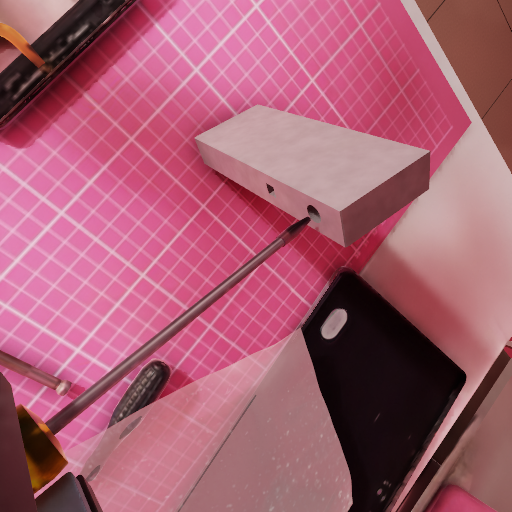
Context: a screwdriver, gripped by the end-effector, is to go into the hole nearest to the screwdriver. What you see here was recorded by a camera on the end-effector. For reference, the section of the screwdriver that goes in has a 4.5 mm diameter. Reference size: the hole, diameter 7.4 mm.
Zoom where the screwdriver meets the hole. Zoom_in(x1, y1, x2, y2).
zoom_in(240, 170, 340, 270)
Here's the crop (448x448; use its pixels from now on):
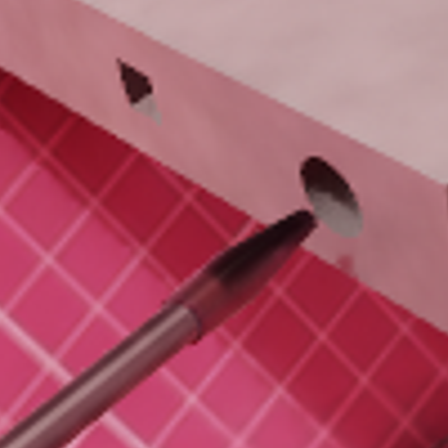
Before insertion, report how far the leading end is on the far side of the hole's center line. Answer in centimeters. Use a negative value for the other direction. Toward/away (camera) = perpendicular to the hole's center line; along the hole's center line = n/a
0.0
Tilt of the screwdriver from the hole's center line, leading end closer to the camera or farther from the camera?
Farther
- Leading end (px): [306, 219]
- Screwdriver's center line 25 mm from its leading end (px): [109, 381]
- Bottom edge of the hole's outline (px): [357, 237]
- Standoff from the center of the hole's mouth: 0.3 cm
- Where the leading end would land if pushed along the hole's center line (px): [332, 202]
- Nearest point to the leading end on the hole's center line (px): [304, 215]
